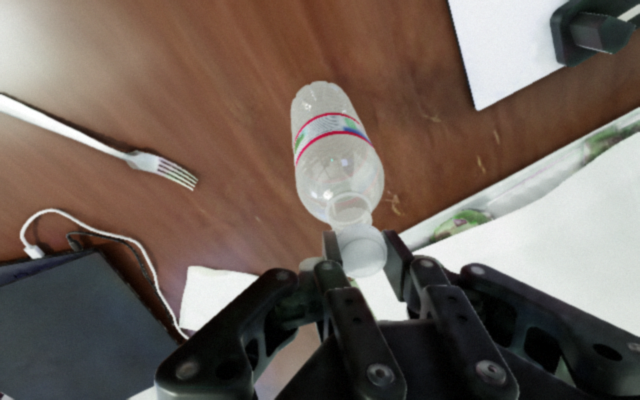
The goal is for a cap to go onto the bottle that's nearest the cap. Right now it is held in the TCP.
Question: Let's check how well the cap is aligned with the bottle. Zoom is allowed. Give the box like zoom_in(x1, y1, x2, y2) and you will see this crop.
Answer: zoom_in(330, 200, 430, 300)
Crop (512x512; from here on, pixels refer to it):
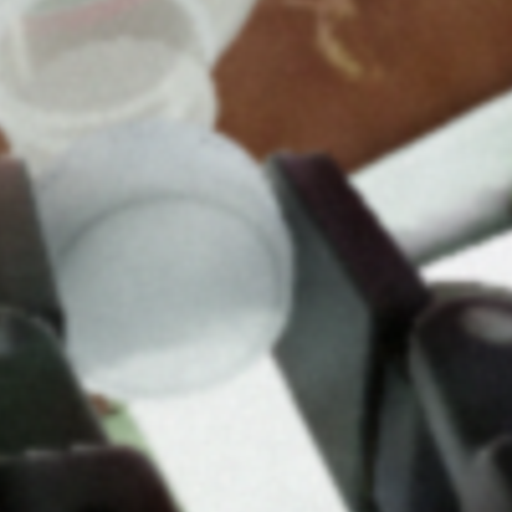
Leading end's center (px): [145, 236]

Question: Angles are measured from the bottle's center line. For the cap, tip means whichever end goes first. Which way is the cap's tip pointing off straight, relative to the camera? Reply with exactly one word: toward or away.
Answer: away
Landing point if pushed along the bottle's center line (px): [116, 133]
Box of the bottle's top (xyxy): [6, 37, 216, 199]
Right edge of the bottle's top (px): [216, 93]
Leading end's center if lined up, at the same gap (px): [140, 224]
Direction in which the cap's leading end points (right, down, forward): [-0.05, -0.39, 0.92]
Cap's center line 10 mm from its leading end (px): [161, 288]
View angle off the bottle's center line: 42.5°

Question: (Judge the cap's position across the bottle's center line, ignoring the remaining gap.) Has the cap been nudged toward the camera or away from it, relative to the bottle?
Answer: Away from it

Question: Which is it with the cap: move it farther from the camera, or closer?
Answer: Move it closer to the camera, 2.0 mm.
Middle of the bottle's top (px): [112, 121]
